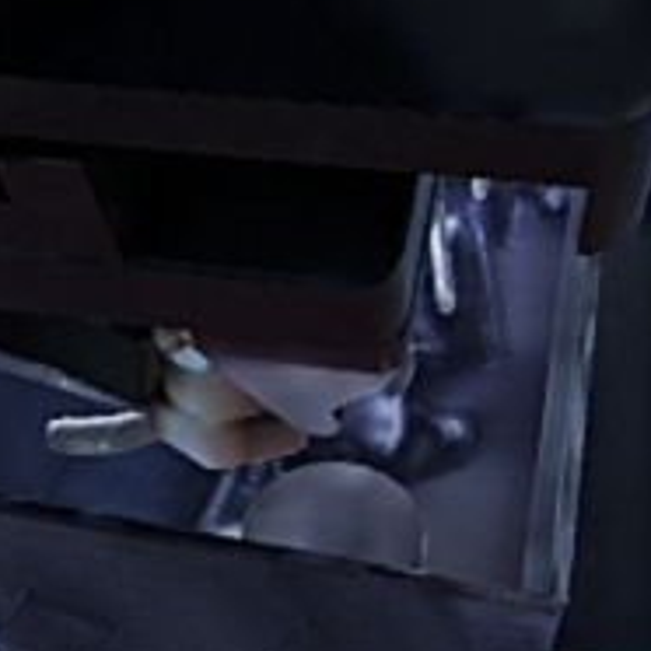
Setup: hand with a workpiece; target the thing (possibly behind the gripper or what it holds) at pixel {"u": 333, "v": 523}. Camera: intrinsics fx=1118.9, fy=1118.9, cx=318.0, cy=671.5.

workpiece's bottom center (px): [237, 413]
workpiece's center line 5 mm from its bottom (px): [234, 387]
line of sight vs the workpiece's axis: 51 degrees
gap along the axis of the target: 19.5 mm
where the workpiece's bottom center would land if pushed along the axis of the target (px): [244, 498]
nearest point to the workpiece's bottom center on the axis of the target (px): [335, 439]

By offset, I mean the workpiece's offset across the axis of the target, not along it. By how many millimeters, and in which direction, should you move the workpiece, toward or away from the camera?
6.3 mm toward the camera

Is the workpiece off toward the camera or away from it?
away

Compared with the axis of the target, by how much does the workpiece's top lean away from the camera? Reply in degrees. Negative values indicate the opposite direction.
5

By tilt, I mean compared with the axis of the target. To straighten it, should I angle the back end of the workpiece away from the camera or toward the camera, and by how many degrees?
Toward the camera, 5 degrees

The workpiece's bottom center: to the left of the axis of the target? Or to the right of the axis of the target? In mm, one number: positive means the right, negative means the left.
-15.1

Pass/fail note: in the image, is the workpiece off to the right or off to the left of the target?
Off to the left
